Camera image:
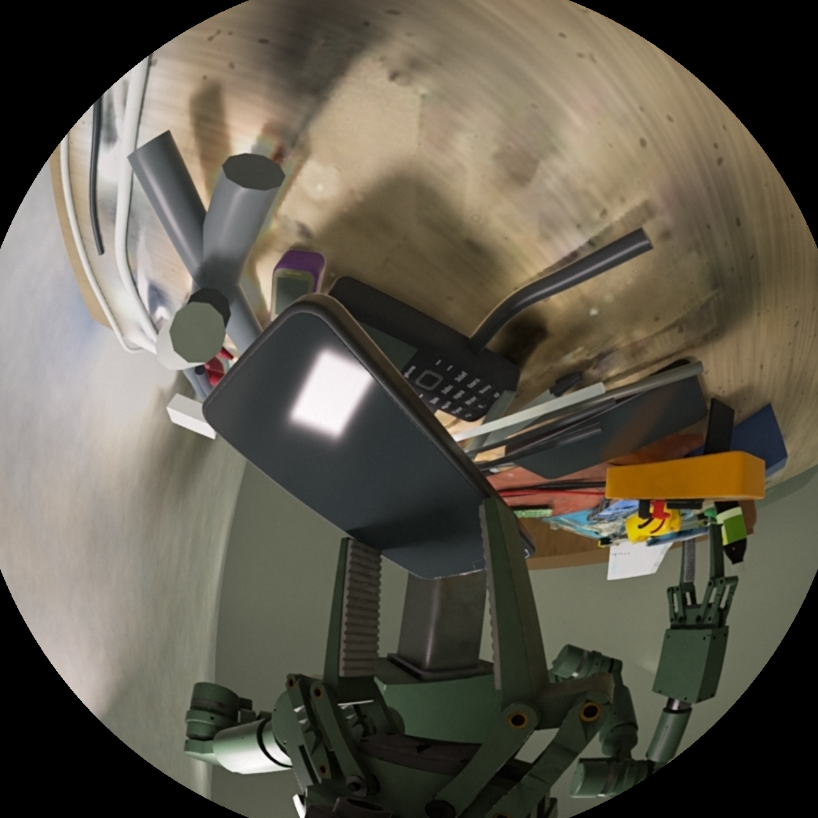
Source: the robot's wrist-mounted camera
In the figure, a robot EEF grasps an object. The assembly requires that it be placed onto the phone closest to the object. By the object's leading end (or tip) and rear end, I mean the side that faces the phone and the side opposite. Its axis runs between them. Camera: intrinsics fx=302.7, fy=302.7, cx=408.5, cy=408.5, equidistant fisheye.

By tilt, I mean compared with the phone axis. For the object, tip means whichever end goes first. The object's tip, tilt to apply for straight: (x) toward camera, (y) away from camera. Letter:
x
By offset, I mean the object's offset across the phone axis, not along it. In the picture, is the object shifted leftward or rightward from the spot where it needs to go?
It's shifted rightward.
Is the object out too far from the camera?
Yes
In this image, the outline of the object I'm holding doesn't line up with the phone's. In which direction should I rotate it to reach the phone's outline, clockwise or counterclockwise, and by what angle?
Counterclockwise, 22°.
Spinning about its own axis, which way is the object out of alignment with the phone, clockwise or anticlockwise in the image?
It's out clockwise.
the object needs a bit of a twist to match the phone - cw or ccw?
ccw
